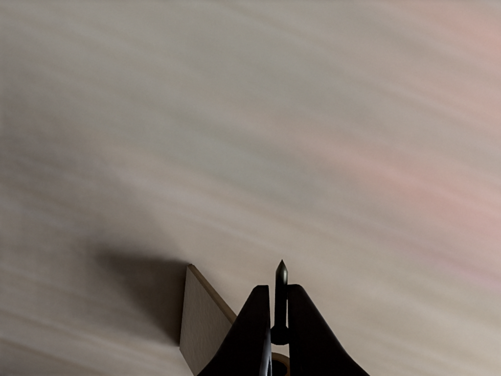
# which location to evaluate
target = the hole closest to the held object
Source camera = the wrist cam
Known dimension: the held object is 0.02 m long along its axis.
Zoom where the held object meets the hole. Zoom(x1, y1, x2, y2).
zoom(180, 186, 370, 376)
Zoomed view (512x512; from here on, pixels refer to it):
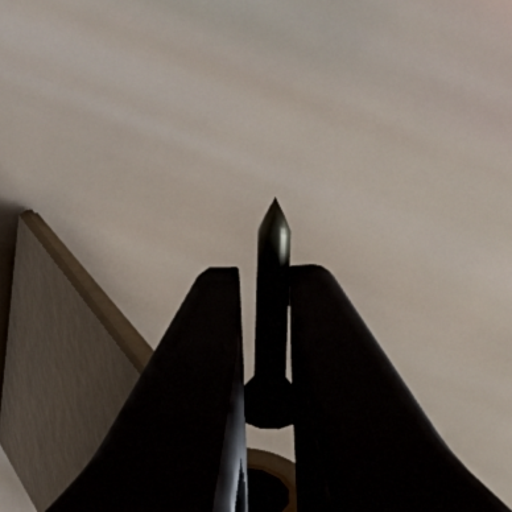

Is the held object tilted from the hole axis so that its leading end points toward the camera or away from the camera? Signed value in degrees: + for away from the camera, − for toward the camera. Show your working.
If it were straight, the held object would be seen about 56° from end-on
It's seen about 55° from end-on
Its rear end leans 56 - 55 = 1° toward the camera, so its leading end points away from the camera
Answer: 1

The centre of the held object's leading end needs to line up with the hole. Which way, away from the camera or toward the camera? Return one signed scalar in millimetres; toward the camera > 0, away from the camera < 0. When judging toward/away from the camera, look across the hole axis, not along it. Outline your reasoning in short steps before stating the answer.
Leading end at (268, 408), hole at (253, 491)
Gap along the axis ≈ 10.0 mm
Pushed straight in, it lands at (252, 504)
Its miss has a component of 12.9 px toward the camera
Scale that way ≈ 7.29 px/mm
Offset = 12.9 / 7.29 = 1.8 mm
Answer: -1.8

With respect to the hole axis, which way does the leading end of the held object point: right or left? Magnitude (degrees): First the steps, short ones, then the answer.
Leading end at (268, 408)
20 mm back along its center line: (275, 197)
If it were straight, that would be at (303, 198)
The difference has a component of 27.9 px left
At about 12.36 px/mm, that's 27.9 / 12.36 = 2.3 mm
Its rear end leans asin(2.3 / 20) = 7° that way, so its leading end points right
Answer: 7 deg right
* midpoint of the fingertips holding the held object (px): (266, 322)
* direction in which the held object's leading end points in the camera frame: [-0.01, 0.95, 0.30]
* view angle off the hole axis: 53 deg
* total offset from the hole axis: 1.8 mm
